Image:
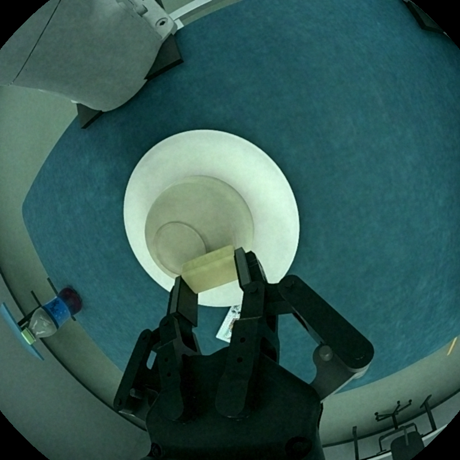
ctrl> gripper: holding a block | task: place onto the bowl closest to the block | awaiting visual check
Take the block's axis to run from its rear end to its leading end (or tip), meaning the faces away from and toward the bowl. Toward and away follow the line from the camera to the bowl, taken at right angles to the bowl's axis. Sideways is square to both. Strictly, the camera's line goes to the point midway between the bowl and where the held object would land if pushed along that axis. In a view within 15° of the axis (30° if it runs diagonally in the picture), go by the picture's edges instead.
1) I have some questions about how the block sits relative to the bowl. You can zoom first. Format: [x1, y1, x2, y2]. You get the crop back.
[100, 150, 330, 380]
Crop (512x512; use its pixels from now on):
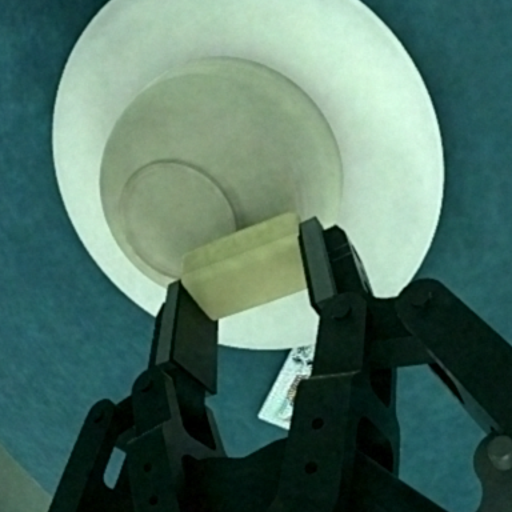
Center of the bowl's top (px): (175, 224)
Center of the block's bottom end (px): (250, 252)
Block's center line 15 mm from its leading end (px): (253, 284)
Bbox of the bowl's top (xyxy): [119, 161, 237, 280]
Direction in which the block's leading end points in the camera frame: [-0.13, -0.56, 0.82]
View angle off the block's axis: 44 degrees
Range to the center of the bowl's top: 17.1 cm
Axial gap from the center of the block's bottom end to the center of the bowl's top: 7.4 mm
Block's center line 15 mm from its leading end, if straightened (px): (237, 274)
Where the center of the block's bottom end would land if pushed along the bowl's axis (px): (255, 243)
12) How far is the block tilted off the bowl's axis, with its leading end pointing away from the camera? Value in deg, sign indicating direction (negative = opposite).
-1
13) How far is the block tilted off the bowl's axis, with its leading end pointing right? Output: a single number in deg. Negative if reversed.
-24
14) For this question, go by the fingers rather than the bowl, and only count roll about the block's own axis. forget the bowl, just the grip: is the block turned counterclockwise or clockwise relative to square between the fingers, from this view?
clockwise
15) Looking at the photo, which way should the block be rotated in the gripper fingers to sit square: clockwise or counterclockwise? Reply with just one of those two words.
counterclockwise
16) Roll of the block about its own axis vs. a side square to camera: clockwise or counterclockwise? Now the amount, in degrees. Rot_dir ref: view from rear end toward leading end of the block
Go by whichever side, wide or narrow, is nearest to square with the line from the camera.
Counterclockwise, 21 degrees
